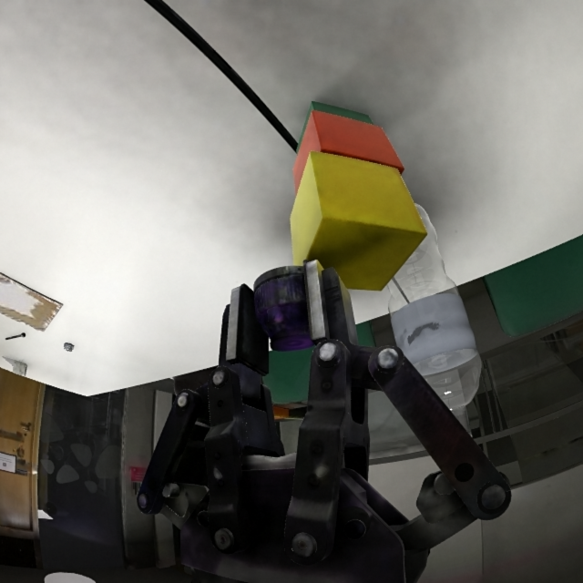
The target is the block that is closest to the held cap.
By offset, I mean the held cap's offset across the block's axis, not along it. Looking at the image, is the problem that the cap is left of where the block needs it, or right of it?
It's left of it.
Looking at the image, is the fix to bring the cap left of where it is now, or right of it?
The fix is to bring it right.
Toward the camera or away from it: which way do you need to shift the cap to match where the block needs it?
Toward
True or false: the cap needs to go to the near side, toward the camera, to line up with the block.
True
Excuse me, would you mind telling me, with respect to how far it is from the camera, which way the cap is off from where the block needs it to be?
Too far from the camera
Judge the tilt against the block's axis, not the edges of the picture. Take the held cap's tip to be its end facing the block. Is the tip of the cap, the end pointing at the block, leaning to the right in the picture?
No
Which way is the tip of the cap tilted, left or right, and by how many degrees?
Left, 2 degrees
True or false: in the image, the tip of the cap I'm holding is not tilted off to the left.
False
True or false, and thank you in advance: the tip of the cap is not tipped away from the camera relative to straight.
True
